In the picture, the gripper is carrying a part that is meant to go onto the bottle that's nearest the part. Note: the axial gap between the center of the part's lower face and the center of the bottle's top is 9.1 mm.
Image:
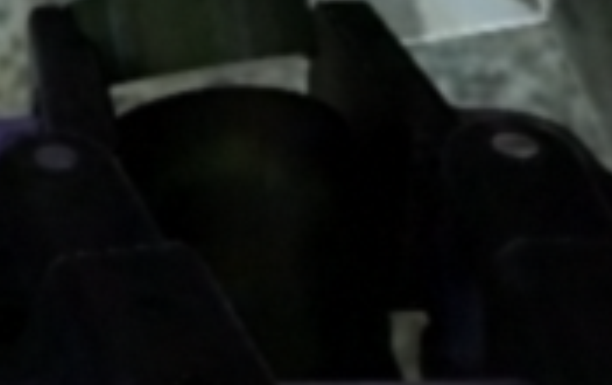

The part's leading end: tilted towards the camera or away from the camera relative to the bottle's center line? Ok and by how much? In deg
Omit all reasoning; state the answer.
Away, 27 degrees
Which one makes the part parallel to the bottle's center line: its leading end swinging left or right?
Left
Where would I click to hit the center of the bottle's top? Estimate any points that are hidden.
[203, 75]
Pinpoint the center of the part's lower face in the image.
[216, 152]
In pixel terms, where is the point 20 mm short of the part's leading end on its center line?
[241, 319]
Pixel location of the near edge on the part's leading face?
[206, 87]
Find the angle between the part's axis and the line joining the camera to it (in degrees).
63 degrees
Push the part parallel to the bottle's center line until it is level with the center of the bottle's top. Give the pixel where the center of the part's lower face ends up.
[201, 75]
